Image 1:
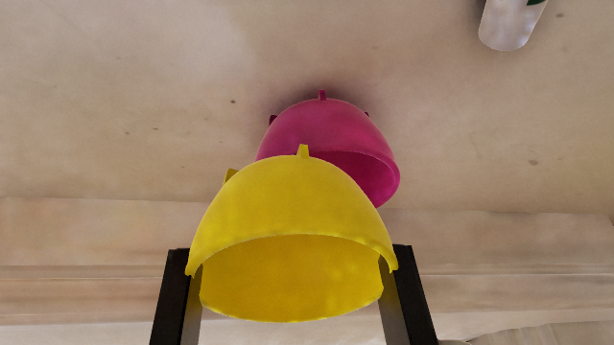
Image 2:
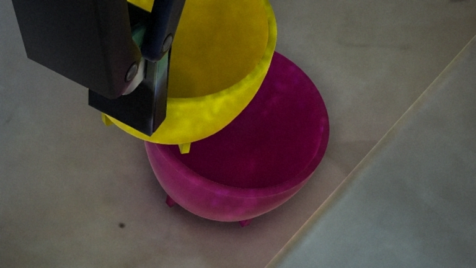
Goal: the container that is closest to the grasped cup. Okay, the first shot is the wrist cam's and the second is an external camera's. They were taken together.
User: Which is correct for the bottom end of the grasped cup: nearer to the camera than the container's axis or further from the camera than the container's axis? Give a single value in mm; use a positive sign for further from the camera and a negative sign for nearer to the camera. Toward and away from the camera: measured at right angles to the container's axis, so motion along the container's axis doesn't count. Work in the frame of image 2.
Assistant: -10.3
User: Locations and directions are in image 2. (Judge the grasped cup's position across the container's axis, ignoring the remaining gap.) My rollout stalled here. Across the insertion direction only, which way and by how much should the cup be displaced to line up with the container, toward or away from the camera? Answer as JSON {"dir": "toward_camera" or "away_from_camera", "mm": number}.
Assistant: {"dir": "away_from_camera", "mm": 10.3}
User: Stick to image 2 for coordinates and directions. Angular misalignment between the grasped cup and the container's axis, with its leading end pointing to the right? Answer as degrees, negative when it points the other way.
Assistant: 7
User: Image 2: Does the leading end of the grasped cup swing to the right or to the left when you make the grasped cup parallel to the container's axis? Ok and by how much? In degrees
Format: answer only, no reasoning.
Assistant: 7 degrees left
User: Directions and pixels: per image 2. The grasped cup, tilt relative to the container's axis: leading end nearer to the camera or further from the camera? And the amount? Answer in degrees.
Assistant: 1 degree nearer
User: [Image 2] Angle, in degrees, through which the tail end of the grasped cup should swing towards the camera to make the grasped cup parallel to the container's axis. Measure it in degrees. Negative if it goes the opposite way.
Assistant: 1
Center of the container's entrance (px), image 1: (325, 191)
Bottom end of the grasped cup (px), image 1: (289, 189)
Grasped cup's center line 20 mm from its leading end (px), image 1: (291, 241)
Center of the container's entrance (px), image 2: (239, 113)
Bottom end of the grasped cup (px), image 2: (167, 96)
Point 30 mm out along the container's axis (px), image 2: (261, 58)
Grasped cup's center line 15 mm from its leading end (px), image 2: (170, 65)
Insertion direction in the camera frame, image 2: [-0.22, 0.54, 0.81]
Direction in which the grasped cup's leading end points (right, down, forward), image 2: [-0.10, 0.59, 0.80]
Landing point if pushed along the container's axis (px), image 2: (161, 114)
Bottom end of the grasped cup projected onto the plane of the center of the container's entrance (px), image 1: (288, 165)
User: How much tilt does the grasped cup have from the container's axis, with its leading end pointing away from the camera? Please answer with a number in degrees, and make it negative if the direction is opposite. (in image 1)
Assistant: 8
